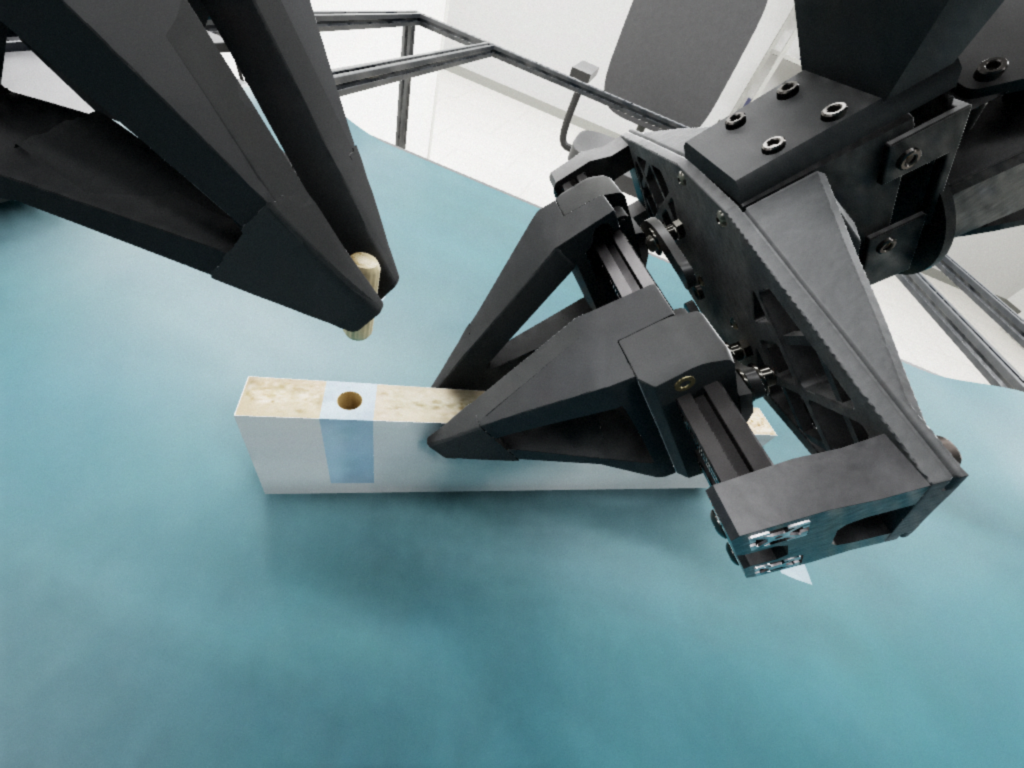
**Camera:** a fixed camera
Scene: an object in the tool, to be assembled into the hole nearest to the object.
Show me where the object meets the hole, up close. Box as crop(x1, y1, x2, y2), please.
crop(190, 180, 440, 430)
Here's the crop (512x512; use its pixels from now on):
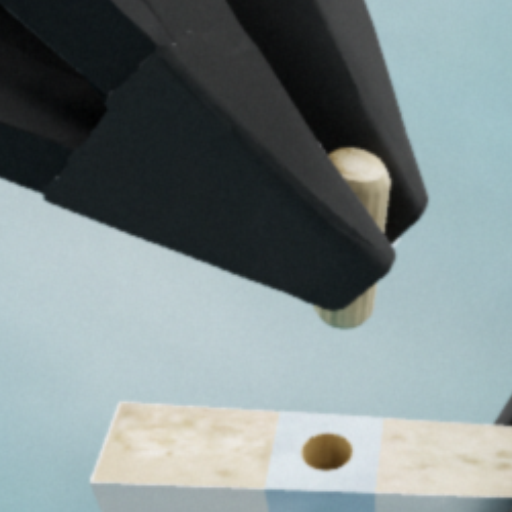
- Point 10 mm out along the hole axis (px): (326, 413)
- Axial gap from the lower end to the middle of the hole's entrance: 32.4 mm
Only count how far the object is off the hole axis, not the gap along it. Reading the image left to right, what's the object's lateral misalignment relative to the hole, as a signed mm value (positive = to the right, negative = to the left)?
+2.4 mm
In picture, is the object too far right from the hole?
Yes
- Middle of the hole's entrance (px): (327, 451)
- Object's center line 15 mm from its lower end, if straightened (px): (342, 225)
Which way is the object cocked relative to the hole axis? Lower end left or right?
Left
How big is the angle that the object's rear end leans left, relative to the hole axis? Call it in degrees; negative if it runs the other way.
-3
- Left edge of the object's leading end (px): (311, 310)
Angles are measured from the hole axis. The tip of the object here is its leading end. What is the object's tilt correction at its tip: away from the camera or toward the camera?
The tip needs 2° toward the camera.
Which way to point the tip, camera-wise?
Toward the camera.
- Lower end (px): (342, 312)
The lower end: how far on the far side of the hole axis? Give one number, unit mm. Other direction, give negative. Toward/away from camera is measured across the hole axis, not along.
-0.6
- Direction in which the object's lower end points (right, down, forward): [-0.34, 0.62, 0.71]
